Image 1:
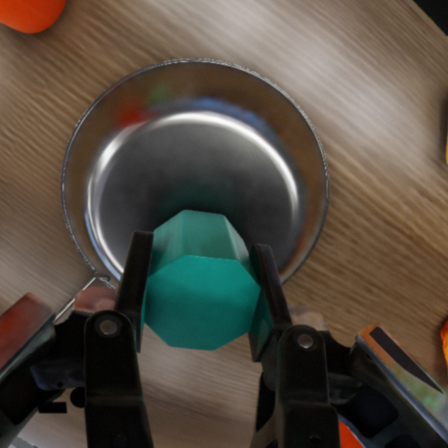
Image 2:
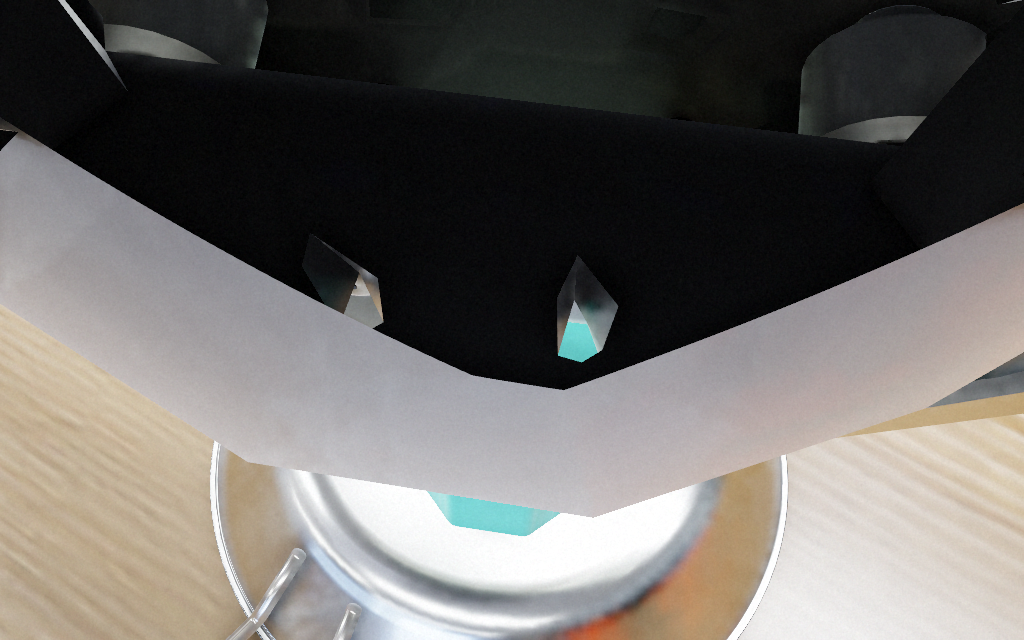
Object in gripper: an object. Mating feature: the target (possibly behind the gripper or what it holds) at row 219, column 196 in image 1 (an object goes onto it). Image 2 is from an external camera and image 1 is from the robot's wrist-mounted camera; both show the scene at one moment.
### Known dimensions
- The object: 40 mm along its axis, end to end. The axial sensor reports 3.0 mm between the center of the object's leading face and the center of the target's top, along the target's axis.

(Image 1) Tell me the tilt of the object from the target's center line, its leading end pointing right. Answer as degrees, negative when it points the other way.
-1
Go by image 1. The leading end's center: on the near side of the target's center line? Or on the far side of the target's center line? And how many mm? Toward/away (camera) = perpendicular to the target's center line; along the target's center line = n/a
13.6 mm to the far side
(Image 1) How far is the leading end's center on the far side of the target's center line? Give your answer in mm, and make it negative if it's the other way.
13.6
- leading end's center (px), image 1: (196, 252)
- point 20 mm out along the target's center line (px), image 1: (197, 239)
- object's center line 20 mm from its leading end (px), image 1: (198, 276)
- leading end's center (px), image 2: (505, 446)
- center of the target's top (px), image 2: (504, 394)
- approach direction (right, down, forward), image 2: [-0.03, 0.53, 0.85]
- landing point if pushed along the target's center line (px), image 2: (505, 452)
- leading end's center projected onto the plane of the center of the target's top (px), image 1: (196, 249)
